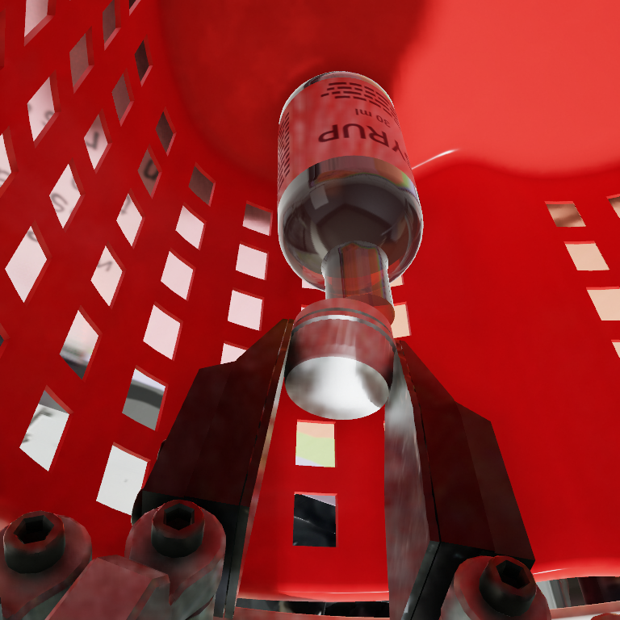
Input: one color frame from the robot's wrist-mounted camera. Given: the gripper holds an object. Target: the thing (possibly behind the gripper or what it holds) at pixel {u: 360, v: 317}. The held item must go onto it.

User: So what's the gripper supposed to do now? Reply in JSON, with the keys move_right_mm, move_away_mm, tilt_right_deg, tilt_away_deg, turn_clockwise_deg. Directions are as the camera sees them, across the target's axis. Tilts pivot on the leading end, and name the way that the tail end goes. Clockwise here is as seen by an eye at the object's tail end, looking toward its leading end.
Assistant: {"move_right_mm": 4.2, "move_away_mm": -1.5, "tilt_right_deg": 8, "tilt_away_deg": 2, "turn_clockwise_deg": 0}
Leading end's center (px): (342, 332)
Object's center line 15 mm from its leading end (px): (336, 389)
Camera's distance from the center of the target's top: 12.2 cm
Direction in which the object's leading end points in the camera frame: [0.11, -0.71, 0.70]
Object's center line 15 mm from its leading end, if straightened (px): (347, 391)
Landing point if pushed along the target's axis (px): (341, 324)
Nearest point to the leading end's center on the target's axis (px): (361, 326)
